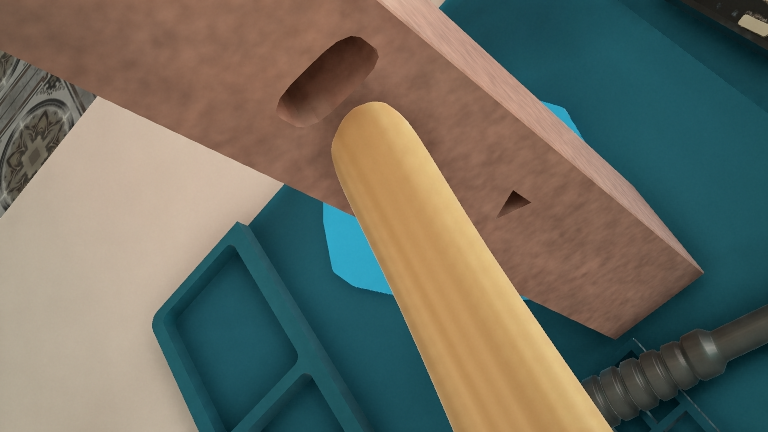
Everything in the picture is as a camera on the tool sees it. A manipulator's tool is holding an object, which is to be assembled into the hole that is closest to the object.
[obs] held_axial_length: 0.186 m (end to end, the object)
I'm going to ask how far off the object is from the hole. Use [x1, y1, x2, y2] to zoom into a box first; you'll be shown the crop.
[170, 0, 530, 360]
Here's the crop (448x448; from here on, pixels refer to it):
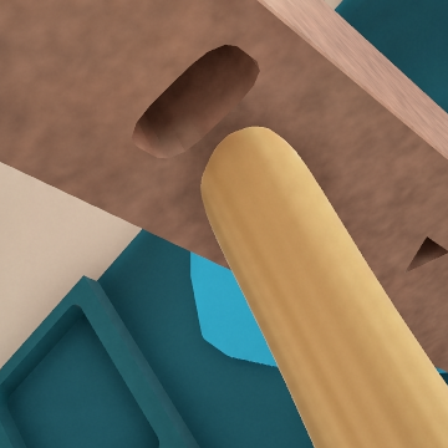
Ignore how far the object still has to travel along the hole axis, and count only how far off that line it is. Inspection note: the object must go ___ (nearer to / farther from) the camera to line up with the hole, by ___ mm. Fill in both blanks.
Nearer to, 2.8 mm
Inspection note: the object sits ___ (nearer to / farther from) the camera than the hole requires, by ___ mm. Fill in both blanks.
Farther from, 2.8 mm
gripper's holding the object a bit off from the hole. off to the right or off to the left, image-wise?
to the right
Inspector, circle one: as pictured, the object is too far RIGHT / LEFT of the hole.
Right
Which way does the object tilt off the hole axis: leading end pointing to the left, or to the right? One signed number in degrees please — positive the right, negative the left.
2
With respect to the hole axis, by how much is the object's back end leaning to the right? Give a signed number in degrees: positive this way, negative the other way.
-2
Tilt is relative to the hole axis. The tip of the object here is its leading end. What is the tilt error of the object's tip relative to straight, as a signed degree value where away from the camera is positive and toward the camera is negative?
+7°
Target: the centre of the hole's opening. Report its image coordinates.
(195, 103)
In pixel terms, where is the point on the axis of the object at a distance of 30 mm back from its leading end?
(362, 387)
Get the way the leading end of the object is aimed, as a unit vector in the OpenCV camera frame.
[-0.35, -0.68, 0.65]
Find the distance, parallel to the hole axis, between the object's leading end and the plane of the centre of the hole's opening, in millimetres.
4.1 mm
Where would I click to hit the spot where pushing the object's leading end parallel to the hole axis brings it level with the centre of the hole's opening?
(213, 117)
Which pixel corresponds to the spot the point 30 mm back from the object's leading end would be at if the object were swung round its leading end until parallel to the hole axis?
(383, 400)
